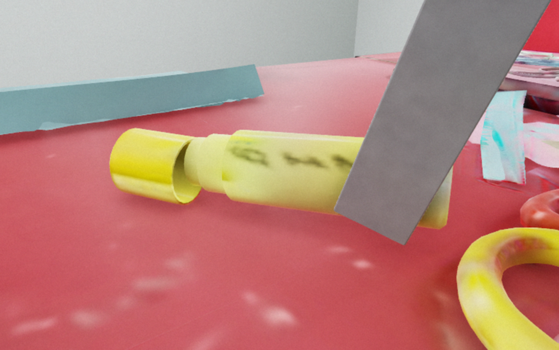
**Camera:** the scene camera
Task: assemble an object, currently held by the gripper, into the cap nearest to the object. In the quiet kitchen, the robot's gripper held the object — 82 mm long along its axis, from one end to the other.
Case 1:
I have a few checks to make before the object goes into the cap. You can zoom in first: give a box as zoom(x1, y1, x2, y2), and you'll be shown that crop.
zoom(130, 70, 370, 310)
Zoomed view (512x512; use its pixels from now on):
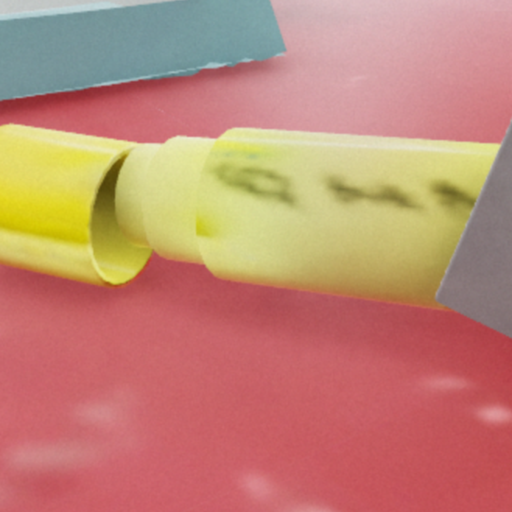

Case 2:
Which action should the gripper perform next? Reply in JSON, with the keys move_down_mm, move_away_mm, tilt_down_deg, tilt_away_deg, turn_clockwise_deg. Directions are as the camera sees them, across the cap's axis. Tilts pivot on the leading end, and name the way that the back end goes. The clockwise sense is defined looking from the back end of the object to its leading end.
{"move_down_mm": 3.9, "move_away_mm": -2.1, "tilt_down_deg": 3, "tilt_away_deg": 3, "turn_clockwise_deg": 0}
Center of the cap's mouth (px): (128, 216)
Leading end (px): (145, 195)
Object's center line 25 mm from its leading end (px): (283, 209)
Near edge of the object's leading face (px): (115, 189)
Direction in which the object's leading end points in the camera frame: [-0.92, -0.10, 0.37]
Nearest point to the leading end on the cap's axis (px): (135, 217)
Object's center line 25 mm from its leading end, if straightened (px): (284, 219)
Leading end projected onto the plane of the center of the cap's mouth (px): (139, 194)
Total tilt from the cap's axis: 5 deg
